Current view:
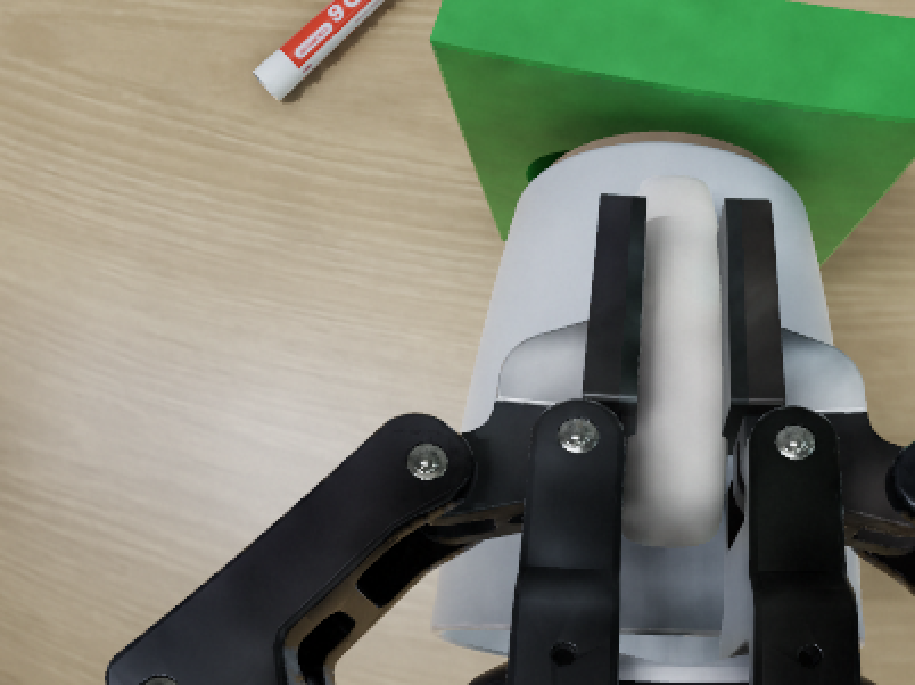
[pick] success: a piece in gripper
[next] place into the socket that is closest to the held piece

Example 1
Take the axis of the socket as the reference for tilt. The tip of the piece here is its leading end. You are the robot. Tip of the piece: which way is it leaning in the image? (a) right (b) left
b

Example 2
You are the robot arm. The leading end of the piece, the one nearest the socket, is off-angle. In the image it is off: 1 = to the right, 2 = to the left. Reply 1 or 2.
2

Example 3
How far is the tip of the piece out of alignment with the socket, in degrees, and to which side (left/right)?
6.4 degrees, left

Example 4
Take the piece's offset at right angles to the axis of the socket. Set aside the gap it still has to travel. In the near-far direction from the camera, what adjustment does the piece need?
Move it farther from the camera.

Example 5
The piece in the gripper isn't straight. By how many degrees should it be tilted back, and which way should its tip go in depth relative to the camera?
16.8°, tip toward the camera

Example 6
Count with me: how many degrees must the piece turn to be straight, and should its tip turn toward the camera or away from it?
16.8 degrees, toward the camera.

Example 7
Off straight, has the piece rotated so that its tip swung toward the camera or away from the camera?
Away from the camera

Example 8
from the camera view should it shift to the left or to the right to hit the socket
to the left

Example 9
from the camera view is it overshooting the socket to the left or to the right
to the right

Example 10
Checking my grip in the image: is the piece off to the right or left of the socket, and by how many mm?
Right, 2.1 mm
